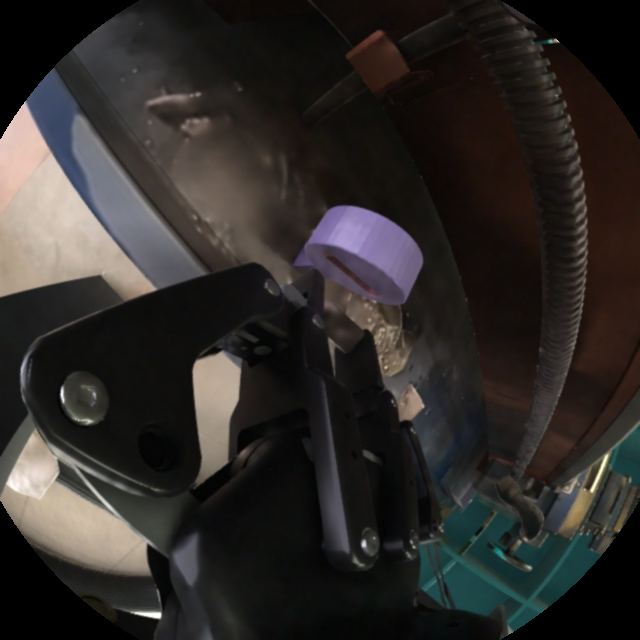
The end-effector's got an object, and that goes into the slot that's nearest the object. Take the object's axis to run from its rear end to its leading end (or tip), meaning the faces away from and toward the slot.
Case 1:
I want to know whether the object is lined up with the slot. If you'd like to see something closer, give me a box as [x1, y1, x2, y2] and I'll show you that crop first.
[270, 180, 430, 340]
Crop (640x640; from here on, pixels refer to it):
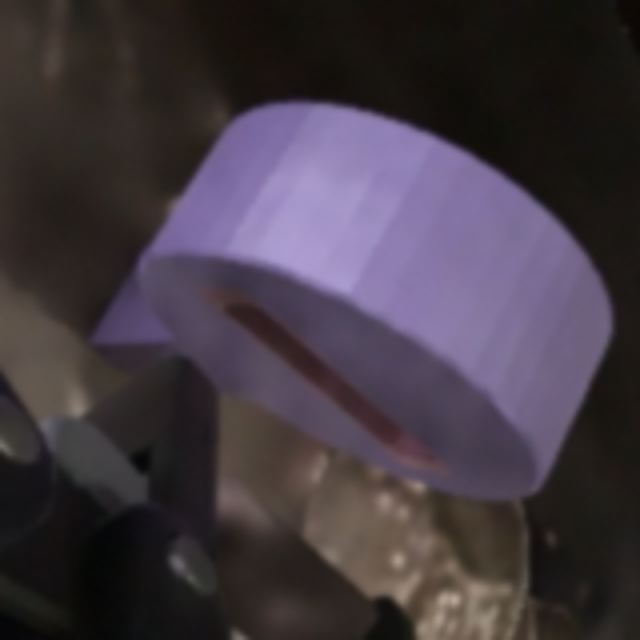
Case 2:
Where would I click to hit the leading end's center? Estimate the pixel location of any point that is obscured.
(264, 512)
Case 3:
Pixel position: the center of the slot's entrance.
(333, 387)
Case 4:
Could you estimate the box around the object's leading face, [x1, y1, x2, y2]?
[147, 404, 387, 611]
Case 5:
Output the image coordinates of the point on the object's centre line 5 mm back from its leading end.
(239, 542)
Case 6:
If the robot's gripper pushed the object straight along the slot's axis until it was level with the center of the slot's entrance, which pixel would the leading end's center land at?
(343, 370)
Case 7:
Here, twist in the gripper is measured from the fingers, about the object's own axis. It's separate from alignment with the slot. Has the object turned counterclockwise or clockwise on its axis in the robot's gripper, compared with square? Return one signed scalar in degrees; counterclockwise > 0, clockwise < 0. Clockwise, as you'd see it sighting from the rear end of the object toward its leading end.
24.6
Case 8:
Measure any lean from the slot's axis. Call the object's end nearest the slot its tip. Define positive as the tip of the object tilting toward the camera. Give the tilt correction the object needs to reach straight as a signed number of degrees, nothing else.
4.1
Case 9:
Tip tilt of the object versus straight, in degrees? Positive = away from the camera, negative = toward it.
+4.1°
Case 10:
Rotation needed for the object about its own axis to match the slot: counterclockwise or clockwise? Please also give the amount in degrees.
28.3° clockwise
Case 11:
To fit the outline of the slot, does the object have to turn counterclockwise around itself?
no
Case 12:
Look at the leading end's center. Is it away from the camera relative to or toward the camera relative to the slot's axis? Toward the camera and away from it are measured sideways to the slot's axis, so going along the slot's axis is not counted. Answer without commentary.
toward
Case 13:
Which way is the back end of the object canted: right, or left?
It's canted left.
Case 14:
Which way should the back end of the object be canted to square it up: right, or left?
It should be canted right.
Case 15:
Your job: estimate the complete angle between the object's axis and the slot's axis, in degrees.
11.8
